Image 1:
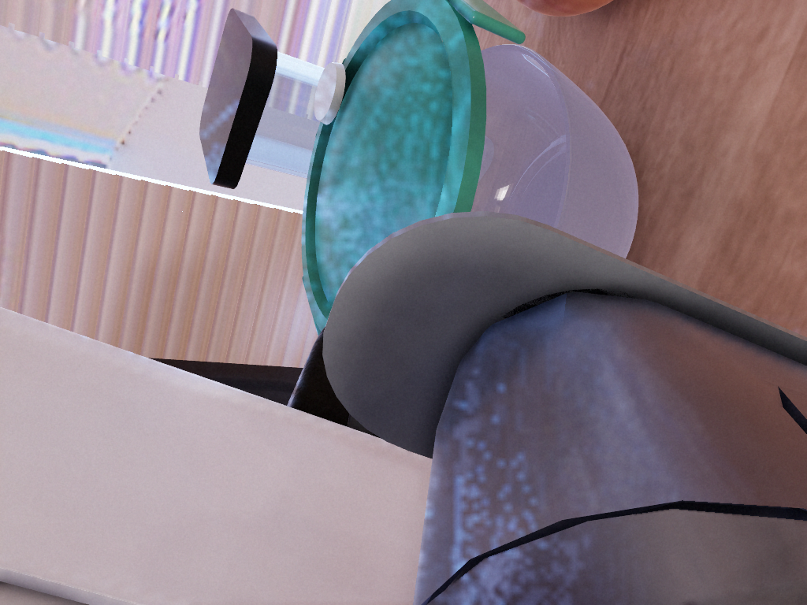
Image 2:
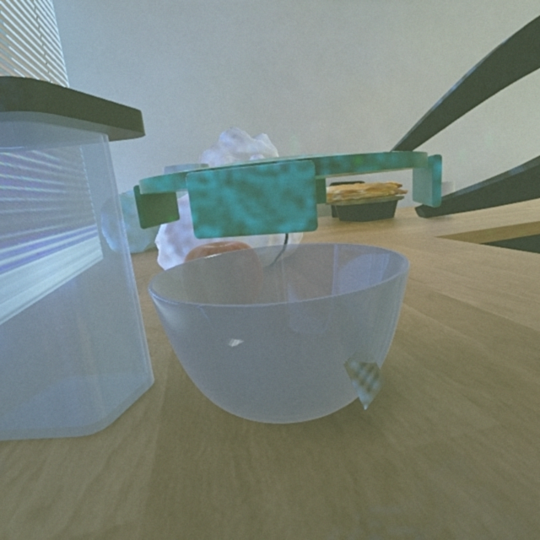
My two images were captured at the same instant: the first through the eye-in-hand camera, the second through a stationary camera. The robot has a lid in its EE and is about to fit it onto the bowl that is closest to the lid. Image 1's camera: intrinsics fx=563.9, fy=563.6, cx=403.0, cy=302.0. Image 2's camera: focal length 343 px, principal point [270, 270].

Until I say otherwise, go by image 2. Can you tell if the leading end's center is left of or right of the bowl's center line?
Right
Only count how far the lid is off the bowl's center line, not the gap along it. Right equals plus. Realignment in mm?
-6.4 mm
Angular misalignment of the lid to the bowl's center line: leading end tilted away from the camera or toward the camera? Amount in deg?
Away, 1 deg
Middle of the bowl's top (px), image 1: [456, 199]
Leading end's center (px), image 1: [414, 188]
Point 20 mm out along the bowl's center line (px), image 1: [420, 189]
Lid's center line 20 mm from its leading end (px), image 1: [373, 178]
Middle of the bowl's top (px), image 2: [276, 264]
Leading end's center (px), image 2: [283, 215]
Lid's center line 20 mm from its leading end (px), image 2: [280, 177]
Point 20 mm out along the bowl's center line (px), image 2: [273, 228]
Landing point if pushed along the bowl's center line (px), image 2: [287, 262]
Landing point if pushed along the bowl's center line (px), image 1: [464, 201]
